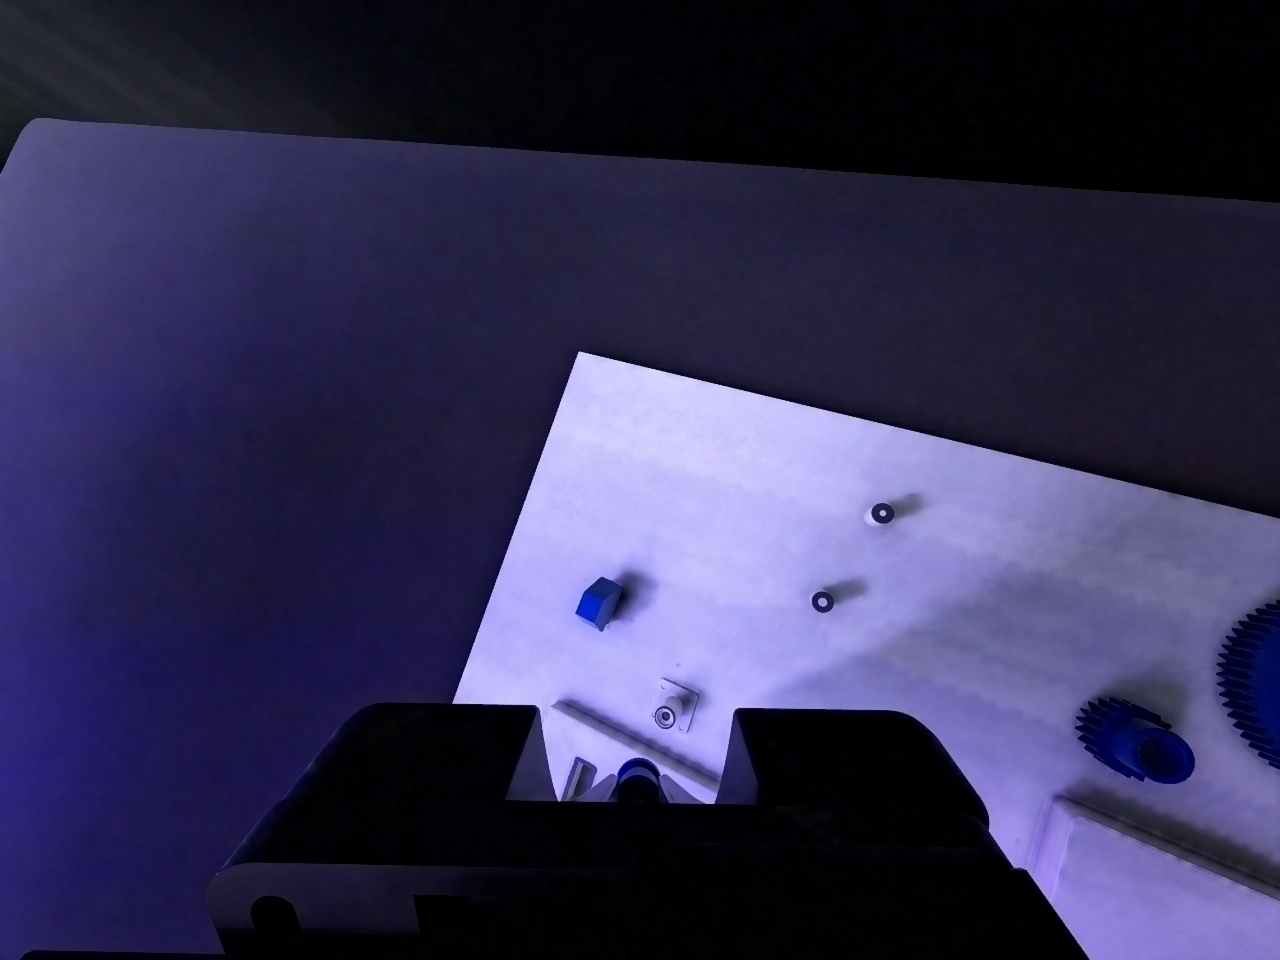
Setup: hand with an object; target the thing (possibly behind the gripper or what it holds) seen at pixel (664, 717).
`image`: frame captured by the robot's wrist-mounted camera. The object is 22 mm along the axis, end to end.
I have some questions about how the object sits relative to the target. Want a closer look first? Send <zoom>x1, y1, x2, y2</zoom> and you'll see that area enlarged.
<zoom>580, 660, 740, 820</zoom>
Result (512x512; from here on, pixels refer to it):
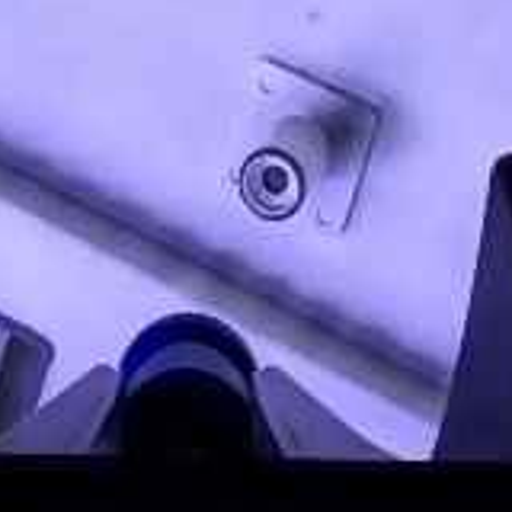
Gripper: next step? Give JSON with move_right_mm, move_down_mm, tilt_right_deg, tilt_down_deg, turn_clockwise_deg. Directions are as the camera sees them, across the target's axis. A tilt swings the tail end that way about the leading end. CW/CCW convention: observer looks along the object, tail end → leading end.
{"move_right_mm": -0.3, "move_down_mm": -8.1, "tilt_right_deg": -16, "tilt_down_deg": 4, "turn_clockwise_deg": 0}
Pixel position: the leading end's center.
[188, 392]
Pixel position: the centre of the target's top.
[271, 185]
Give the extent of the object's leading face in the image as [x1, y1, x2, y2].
[114, 310, 262, 476]
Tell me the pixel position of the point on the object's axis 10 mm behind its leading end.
[188, 433]
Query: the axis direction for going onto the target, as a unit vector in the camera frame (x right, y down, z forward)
[0.28, 0.16, 0.95]
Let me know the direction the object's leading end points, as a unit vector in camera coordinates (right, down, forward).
[-0.01, 0.24, 0.97]
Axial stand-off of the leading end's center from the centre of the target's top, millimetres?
37.0 mm
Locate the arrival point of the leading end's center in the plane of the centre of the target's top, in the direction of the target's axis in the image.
[273, 256]
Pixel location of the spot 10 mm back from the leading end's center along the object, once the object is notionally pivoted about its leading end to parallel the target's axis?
[158, 440]
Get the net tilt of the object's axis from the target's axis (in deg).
17 degrees
